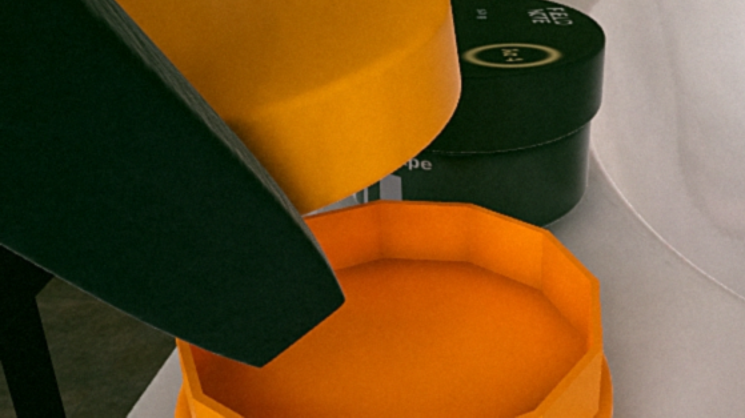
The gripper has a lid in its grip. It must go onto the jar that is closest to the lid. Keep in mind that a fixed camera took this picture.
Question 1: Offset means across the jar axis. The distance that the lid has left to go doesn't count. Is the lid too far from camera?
Yes

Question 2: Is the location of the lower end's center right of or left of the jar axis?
Left

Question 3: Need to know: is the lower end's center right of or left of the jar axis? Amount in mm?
22.7 mm left

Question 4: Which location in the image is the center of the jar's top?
[396, 301]

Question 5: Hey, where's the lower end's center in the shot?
[231, 116]

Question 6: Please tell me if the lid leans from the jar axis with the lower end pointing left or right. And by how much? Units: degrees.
7° right

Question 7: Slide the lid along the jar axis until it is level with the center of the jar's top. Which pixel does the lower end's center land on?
[250, 256]

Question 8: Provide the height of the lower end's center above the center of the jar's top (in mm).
26.3

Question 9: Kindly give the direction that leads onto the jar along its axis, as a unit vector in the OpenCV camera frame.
[-0.01, 0.91, 0.42]

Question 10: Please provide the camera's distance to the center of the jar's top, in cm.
14.7 cm

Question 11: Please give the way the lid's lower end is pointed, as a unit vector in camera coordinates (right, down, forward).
[0.10, 0.88, 0.47]

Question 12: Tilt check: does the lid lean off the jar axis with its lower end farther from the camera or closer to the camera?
Farther

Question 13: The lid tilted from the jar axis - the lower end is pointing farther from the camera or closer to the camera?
Farther
